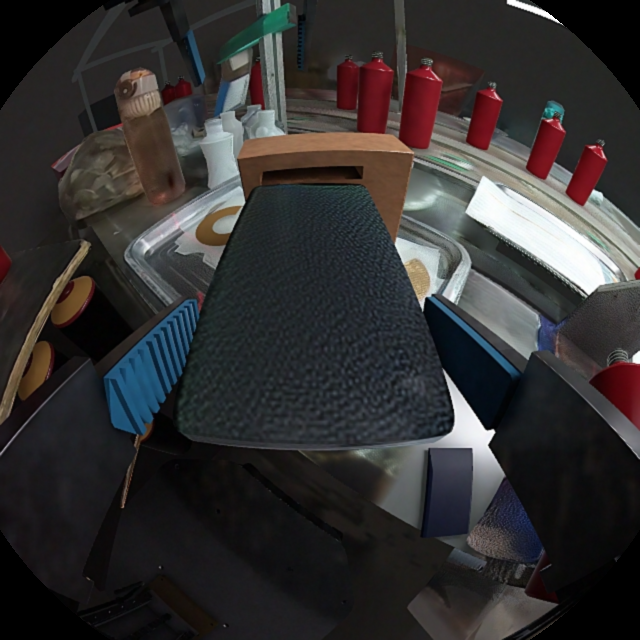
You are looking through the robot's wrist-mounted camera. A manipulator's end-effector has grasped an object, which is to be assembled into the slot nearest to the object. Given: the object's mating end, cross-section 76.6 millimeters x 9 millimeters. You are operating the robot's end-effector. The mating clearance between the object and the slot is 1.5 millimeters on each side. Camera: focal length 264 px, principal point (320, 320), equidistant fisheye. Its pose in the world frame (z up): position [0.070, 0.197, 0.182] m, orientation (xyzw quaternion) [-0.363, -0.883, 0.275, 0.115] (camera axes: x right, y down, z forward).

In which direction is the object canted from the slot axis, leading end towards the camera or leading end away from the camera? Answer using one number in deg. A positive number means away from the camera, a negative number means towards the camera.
6
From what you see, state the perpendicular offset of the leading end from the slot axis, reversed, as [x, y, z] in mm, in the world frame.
[-3.3, 2.6, -0.2]
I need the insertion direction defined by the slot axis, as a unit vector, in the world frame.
[-0.62, -0.79, 0.00]
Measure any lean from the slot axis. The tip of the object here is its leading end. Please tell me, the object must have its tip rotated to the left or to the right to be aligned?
To the left.
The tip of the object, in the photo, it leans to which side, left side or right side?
right
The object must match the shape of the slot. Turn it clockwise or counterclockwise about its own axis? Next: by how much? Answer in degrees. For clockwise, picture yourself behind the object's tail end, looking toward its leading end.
1° counterclockwise
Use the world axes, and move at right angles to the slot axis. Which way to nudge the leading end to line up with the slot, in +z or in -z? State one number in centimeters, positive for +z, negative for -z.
-0.02
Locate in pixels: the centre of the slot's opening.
(312, 174)
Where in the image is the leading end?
(309, 188)
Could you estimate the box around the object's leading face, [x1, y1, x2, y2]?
[257, 183, 361, 196]
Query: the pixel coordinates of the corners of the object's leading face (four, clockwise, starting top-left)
(257, 185), (361, 183), (360, 195), (258, 196)
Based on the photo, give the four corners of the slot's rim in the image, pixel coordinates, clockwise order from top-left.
(258, 172), (363, 165), (362, 179), (260, 185)
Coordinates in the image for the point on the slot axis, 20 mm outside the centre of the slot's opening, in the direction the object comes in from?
(314, 184)
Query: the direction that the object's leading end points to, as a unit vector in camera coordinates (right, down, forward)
[-0.03, -0.77, 0.64]
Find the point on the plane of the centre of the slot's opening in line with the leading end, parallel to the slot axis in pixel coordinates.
(306, 174)
